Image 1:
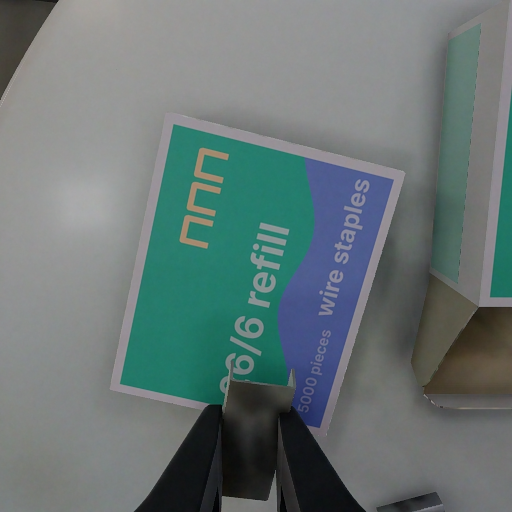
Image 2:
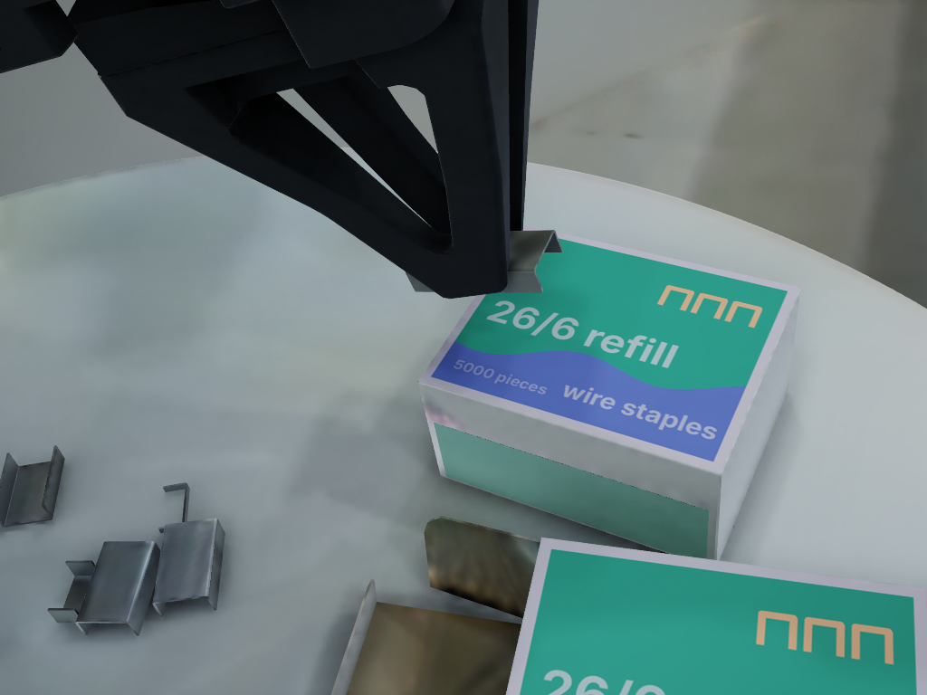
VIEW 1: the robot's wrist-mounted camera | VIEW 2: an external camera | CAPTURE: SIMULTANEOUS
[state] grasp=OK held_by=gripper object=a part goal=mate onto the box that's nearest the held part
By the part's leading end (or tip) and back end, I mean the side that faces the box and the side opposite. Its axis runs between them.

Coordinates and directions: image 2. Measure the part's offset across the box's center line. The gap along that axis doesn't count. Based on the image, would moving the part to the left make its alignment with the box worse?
Yes
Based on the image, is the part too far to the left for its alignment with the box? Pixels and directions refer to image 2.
Yes
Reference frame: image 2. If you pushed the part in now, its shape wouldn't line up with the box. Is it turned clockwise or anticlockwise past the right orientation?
It's turned anticlockwise past it.
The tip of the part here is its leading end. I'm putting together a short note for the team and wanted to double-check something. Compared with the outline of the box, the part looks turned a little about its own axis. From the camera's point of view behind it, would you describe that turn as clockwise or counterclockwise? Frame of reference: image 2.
Counterclockwise
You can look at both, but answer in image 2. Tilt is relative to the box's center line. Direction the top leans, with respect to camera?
Away from the camera.
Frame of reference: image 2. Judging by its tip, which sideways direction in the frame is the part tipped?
Right
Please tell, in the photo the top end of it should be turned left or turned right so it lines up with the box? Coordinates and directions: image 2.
right
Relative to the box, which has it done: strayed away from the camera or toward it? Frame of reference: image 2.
away
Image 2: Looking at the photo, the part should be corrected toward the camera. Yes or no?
Yes
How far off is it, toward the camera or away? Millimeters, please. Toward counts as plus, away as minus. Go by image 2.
-6 mm
